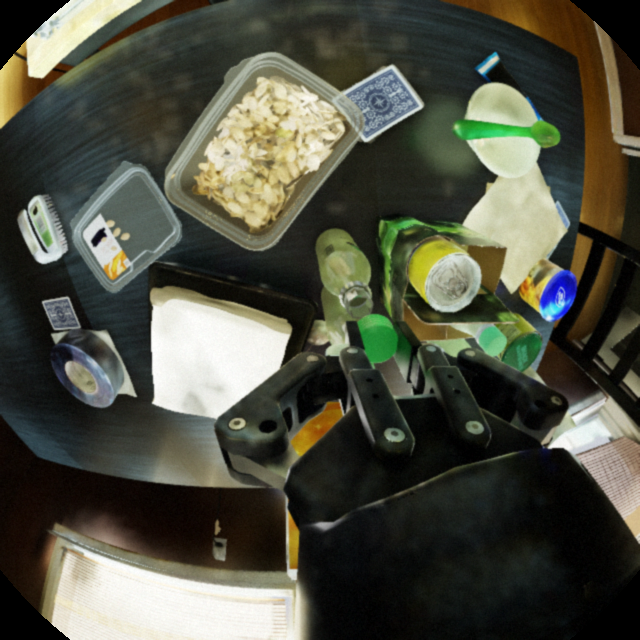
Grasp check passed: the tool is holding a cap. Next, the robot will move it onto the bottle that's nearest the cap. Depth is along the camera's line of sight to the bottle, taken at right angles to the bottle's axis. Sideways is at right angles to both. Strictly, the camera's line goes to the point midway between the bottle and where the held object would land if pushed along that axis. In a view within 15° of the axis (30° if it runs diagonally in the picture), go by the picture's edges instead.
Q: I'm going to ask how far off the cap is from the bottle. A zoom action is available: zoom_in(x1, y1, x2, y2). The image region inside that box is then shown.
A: zoom_in(330, 260, 430, 360)
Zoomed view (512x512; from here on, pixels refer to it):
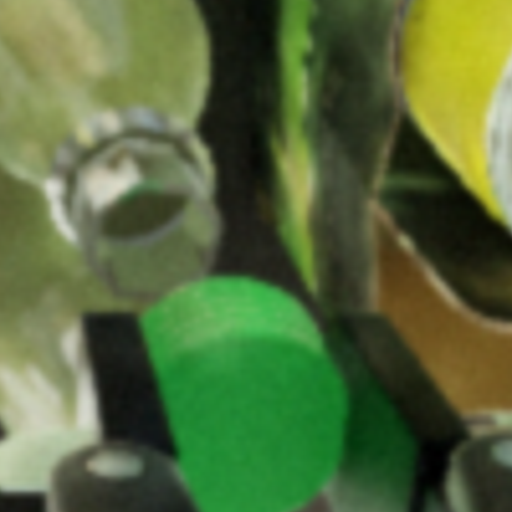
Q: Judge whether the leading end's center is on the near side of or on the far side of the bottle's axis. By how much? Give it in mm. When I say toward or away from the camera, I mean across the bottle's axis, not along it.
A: 0.1 mm to the near side
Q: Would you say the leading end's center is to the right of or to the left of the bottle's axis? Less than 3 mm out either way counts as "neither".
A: neither
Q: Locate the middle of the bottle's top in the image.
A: (154, 242)
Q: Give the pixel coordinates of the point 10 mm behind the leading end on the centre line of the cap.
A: (233, 404)
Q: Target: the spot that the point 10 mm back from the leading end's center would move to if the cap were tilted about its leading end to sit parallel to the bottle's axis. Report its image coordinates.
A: (238, 415)
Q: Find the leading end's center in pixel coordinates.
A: (219, 368)
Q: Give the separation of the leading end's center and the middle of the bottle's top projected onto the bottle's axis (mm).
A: 34.1
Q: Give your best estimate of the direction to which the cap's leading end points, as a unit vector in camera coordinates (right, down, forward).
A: [0.00, -0.39, 0.92]
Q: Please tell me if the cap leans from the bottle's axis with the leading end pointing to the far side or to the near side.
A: Far side
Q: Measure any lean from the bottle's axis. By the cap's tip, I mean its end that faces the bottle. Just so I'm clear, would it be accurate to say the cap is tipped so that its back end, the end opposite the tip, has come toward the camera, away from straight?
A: Yes
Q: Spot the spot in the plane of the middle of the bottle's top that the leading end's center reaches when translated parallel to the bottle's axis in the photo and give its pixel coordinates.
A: (164, 238)
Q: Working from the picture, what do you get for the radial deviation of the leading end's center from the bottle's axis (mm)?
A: 1.7
